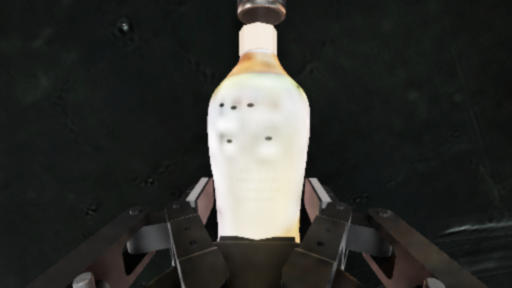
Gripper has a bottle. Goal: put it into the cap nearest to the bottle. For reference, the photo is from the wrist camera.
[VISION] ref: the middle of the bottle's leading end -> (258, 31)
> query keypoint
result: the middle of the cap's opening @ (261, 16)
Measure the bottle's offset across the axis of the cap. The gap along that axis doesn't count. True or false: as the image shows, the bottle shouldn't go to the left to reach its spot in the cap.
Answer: True
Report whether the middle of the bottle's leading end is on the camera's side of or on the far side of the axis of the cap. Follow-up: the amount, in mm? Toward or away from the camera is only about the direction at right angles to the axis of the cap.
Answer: Far side, 2 mm
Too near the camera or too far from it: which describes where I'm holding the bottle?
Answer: Too far from it.
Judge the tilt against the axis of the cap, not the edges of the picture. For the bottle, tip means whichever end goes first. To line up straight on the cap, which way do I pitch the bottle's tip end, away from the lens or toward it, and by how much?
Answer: Toward the lens, 5°
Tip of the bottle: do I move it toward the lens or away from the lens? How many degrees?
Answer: Toward the lens, 5°
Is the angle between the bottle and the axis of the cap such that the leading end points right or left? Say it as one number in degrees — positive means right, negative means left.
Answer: -1
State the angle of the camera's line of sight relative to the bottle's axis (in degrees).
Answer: 65°
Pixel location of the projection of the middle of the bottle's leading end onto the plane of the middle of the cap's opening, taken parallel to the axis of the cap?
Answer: (258, 18)
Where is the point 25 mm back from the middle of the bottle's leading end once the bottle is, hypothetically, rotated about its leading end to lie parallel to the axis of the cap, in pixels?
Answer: (257, 70)
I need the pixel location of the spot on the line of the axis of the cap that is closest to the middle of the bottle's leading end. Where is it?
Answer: (261, 30)
